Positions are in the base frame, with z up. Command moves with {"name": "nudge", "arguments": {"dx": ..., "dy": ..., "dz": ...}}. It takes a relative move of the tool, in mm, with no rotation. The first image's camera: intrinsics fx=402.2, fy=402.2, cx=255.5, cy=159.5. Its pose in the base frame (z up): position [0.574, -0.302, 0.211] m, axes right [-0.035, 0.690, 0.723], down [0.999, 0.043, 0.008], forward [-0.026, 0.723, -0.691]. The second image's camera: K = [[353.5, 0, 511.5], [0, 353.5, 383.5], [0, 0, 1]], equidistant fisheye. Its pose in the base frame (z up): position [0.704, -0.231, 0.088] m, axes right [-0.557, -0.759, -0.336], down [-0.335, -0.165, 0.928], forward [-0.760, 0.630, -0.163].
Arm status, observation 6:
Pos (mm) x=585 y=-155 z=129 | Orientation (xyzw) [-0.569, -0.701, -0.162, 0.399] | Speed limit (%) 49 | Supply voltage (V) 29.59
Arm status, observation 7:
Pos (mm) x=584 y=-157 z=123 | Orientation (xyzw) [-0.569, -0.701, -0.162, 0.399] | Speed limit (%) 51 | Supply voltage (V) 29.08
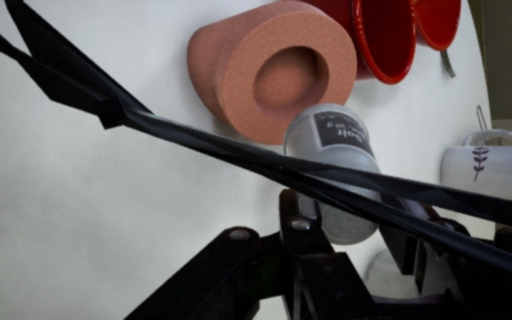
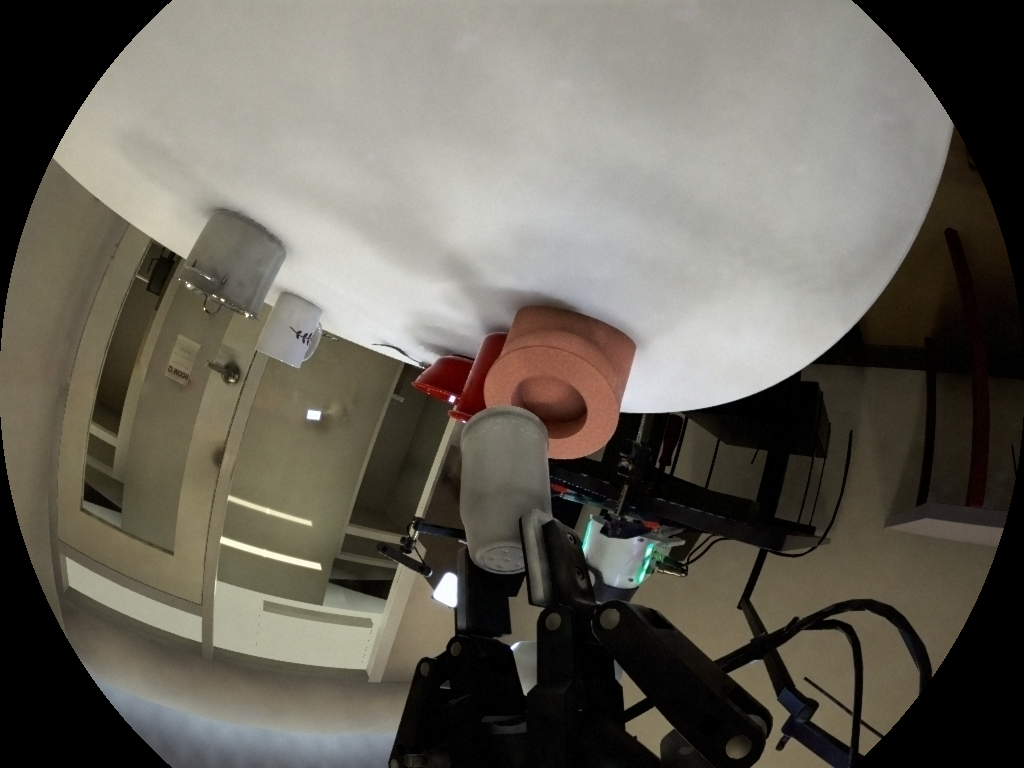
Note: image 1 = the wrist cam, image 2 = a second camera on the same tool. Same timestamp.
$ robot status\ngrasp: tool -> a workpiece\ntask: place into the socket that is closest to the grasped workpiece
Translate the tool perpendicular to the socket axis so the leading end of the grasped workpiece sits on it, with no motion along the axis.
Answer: {"name": "nudge", "arguments": {"dx": -10, "dy": -10, "dz": 4}}
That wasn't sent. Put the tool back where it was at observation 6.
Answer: {"name": "nudge", "arguments": {"dx": 1, "dy": 2, "dz": 6}}
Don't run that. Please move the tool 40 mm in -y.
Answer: {"name": "nudge", "arguments": {"dx": 0, "dy": -40, "dz": 0}}
